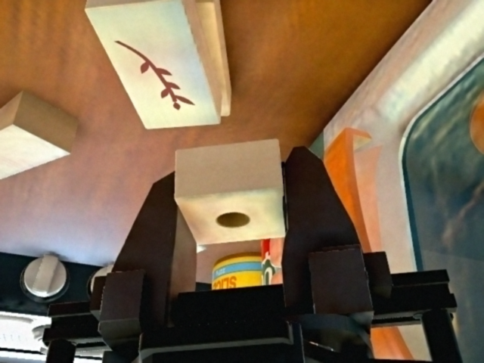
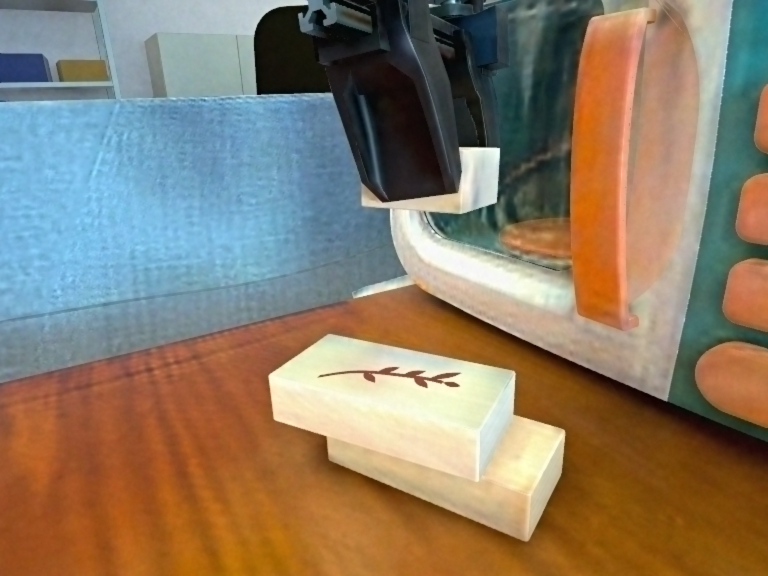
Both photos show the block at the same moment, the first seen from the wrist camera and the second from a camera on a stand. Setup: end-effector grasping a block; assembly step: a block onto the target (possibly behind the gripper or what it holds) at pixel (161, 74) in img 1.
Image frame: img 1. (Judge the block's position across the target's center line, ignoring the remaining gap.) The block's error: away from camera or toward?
Toward the camera.

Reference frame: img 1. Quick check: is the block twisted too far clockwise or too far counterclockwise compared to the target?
clockwise

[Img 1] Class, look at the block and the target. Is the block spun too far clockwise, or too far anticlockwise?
clockwise

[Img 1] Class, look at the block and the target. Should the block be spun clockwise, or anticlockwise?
anticlockwise

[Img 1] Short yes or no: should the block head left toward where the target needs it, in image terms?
Yes

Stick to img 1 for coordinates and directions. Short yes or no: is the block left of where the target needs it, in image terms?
No

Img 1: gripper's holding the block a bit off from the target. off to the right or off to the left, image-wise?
to the right

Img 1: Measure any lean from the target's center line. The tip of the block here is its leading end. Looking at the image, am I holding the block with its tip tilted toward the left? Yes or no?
Yes
